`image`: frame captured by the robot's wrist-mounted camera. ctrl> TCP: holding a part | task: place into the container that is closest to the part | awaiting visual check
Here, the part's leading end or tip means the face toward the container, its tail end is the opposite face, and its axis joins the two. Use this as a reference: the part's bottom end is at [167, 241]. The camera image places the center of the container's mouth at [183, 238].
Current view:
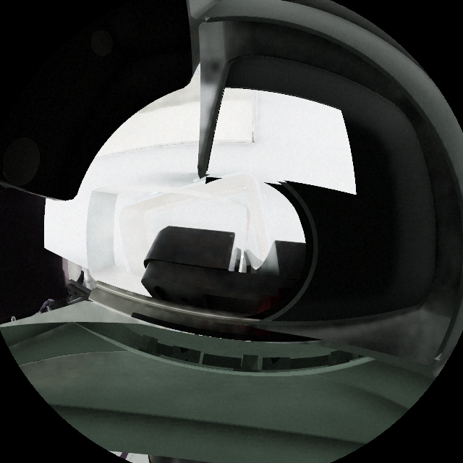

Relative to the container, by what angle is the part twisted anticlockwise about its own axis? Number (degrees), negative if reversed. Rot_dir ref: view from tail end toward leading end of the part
-19
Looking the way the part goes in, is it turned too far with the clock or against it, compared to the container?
With it
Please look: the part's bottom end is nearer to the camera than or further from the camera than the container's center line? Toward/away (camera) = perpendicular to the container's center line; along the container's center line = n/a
further
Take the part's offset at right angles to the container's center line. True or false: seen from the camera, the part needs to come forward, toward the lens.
True
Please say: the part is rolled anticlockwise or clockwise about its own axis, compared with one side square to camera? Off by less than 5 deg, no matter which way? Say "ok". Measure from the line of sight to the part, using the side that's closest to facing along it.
clockwise
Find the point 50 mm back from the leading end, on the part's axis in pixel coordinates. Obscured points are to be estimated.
[142, 249]
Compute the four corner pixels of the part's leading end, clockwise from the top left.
[117, 189], [253, 200], [237, 301], [114, 268]
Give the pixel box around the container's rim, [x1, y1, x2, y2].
[119, 171, 273, 289]
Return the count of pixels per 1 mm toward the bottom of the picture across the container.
0.9
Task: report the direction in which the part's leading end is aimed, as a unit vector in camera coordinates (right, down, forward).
[0.13, -0.09, 0.99]
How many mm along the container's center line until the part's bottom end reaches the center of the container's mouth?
Unclear from this far: about 0 to 17 mm. A closer look would settle it.
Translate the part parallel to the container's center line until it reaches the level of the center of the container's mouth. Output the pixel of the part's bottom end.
[169, 240]
